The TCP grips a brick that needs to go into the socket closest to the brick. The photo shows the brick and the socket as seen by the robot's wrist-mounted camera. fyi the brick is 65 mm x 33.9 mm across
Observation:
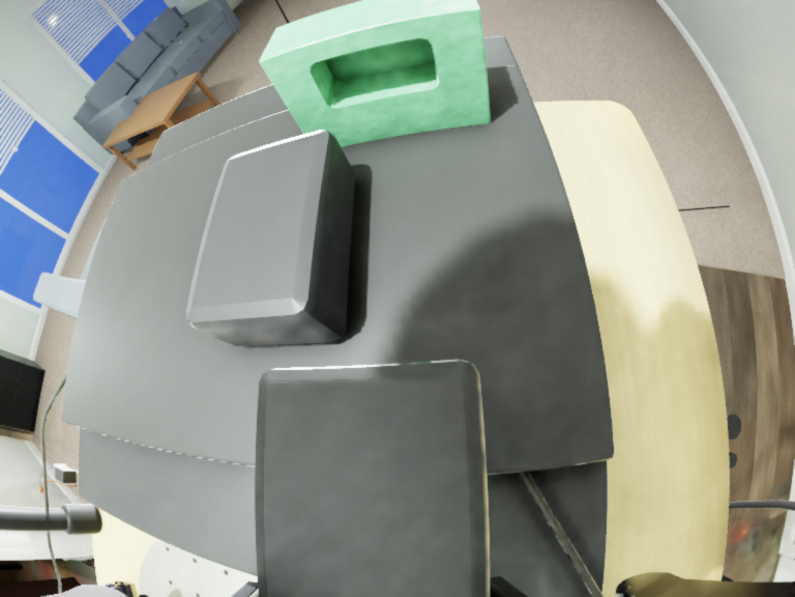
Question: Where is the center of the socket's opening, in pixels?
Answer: [374, 74]
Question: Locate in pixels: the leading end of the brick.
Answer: [371, 374]
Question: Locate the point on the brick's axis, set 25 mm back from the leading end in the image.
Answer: [372, 453]
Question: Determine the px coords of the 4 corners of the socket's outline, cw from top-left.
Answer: [306, 65], [429, 36], [440, 88], [329, 110]
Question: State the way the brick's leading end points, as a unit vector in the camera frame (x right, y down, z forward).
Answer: [-0.03, -0.91, 0.41]
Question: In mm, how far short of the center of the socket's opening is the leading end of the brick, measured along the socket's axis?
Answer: 154 mm
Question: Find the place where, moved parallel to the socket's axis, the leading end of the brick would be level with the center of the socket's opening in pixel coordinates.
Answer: [382, 75]
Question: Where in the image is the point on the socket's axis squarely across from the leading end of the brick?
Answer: [359, 373]
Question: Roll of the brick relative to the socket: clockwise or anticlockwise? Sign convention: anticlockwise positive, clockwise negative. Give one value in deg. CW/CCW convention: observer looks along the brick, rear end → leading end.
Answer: -6
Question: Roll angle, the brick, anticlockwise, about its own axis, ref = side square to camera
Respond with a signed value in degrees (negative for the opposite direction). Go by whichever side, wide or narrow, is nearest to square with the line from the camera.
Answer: 12
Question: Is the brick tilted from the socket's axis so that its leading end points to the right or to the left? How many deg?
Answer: 1° left
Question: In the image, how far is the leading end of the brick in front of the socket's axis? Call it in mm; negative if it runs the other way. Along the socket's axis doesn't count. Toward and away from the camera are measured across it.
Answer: 0
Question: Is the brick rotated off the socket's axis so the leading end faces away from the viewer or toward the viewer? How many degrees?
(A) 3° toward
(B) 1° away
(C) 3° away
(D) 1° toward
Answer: C
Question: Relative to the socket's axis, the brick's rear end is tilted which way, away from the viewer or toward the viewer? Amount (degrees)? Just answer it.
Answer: 3° toward
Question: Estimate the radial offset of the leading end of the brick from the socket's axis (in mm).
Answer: 4
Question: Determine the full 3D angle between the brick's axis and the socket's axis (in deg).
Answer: 3
